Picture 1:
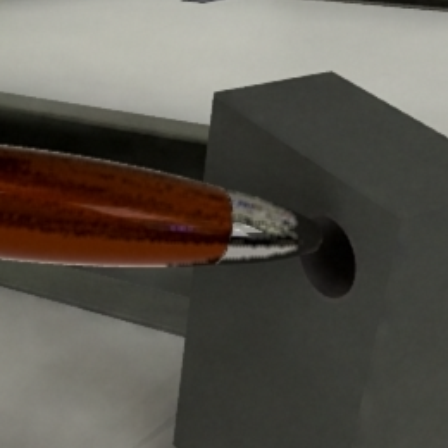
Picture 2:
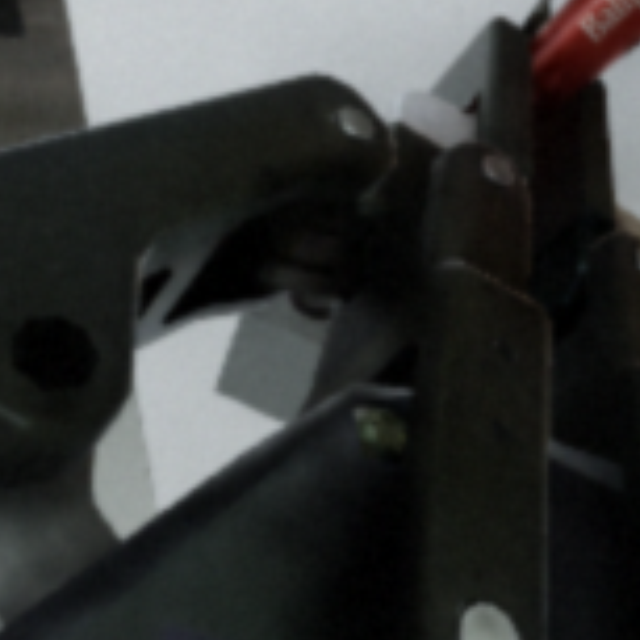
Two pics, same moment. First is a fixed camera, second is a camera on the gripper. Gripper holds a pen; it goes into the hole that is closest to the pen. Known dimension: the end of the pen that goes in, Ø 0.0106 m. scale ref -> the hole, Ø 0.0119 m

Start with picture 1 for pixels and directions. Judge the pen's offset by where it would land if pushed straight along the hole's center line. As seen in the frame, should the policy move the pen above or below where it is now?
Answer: Below
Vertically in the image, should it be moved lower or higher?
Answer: Lower
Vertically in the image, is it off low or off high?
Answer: High
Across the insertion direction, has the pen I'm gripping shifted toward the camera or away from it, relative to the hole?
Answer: It has shifted toward the camera.
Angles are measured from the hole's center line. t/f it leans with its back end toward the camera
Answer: false
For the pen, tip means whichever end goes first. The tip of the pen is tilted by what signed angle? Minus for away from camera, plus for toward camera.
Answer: +5.8°
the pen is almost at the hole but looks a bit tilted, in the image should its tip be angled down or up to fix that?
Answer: its tip should be angled up.
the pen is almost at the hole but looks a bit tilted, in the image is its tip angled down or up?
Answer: its tip is angled down.
